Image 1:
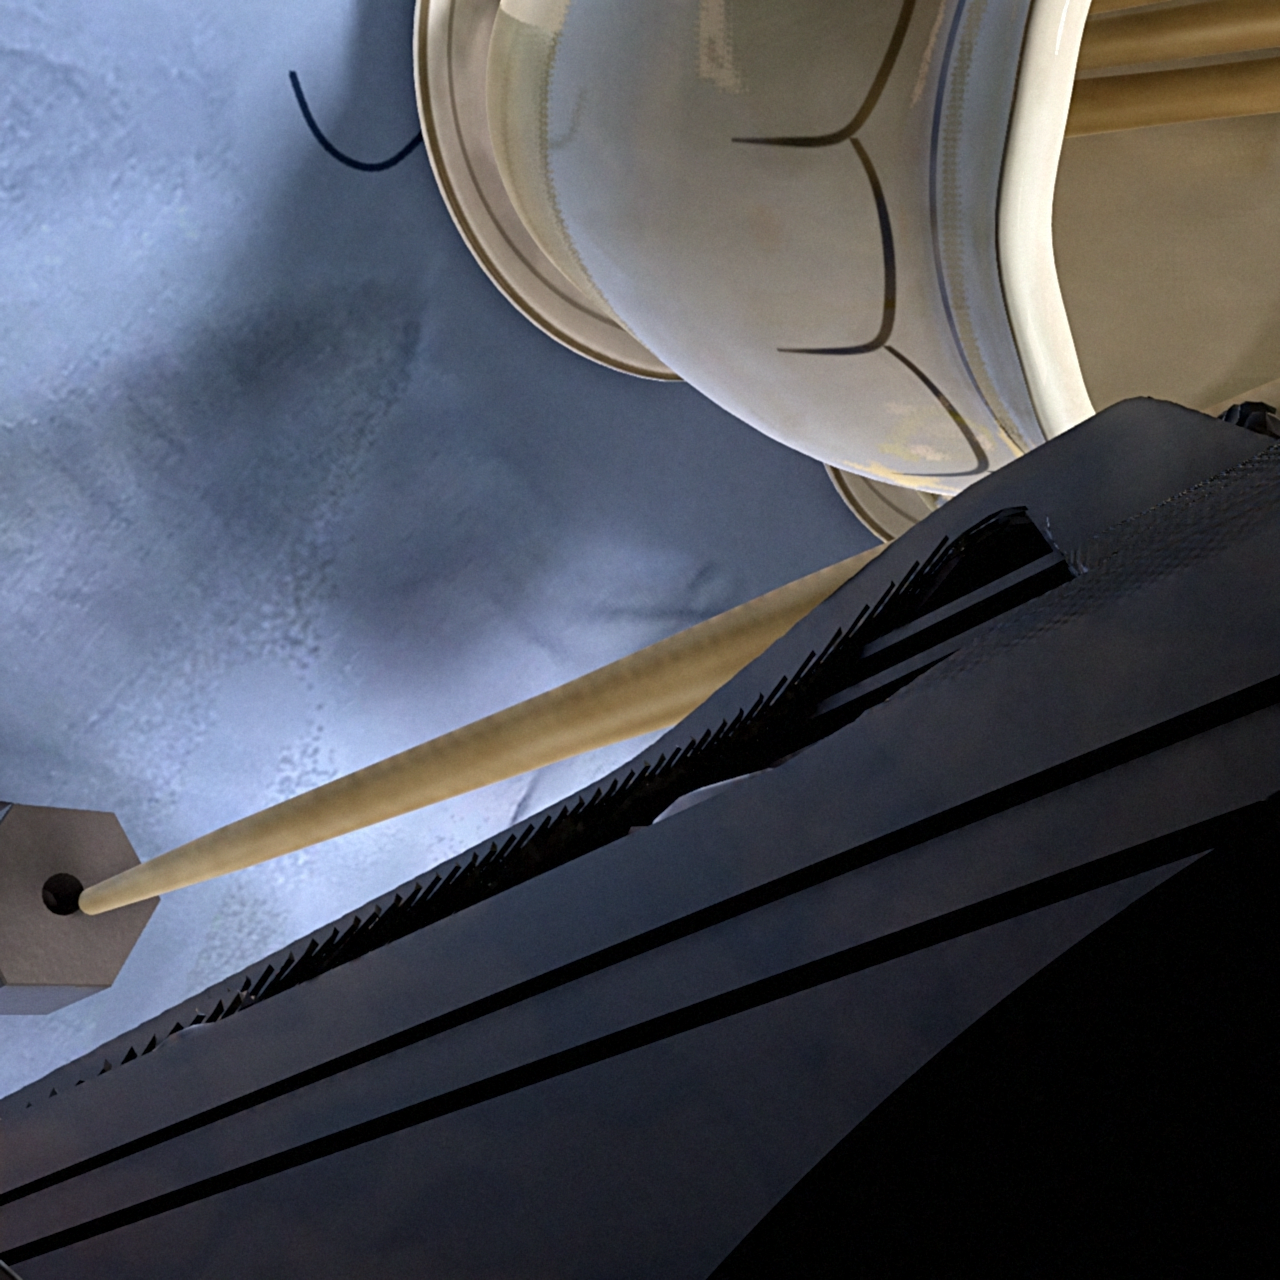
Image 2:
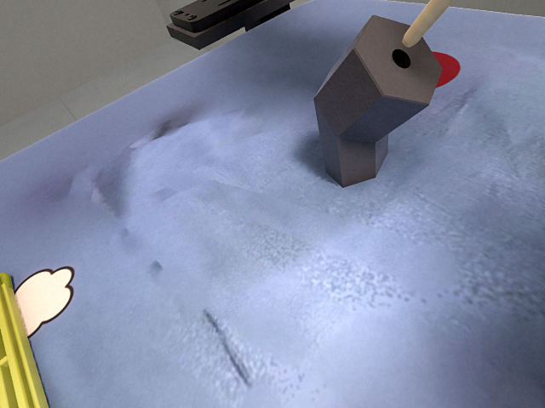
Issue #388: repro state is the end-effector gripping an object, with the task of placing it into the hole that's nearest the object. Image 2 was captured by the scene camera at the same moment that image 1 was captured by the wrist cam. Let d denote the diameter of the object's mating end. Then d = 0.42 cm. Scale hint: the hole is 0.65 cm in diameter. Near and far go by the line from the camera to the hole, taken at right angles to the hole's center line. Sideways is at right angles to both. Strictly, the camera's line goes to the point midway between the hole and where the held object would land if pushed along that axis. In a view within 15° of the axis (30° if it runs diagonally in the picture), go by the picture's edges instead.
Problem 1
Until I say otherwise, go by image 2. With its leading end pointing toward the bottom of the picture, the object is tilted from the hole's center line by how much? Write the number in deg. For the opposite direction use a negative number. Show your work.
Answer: Leading end at (406, 43)
10 mm back along its center line: (433, 10)
If it were straight, that would be at (436, 13)
The difference has a component of 3.9 px toward the top of the picture
At about 4.16 px/mm, that's 3.9 / 4.16 = 0.9 mm
Its back end leans asin(0.9 / 10) = 5° that way, so its leading end points toward the bottom of the picture
Answer: 5
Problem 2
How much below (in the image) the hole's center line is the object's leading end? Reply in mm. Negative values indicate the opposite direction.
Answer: -2.0
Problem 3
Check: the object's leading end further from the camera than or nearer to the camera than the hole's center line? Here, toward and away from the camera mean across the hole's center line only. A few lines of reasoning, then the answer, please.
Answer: Image 2: leading end at (406, 43), hole at (401, 58)
Image 1: leading end at (88, 902), hole at (63, 894)
Let g be the gap along the axis, d the offset away from image 2's camera, and s the offset downward in image 2
s ≈ -2.0 mm
In image 2 it looks 3.4 mm out along the axis: 0.82 g + 0.57 d + 0.01 s = 3.4
In image 1 it looks 2.4 mm out along the axis: 0.42 g - 0.63 d + 0.65 s = 2.4
Solving: g = 5.6 mm, d = -2.1 mm
Answer: nearer
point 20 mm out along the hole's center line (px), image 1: (119, 862)
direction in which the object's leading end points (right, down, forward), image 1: [-0.63, 0.26, 0.73]
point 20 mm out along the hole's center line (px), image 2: (461, 0)
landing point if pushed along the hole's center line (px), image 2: (393, 57)
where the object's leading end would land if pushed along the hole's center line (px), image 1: (73, 910)
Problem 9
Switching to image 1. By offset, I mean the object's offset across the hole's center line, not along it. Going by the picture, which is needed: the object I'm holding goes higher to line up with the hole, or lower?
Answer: higher
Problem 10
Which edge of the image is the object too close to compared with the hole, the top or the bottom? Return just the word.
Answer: bottom
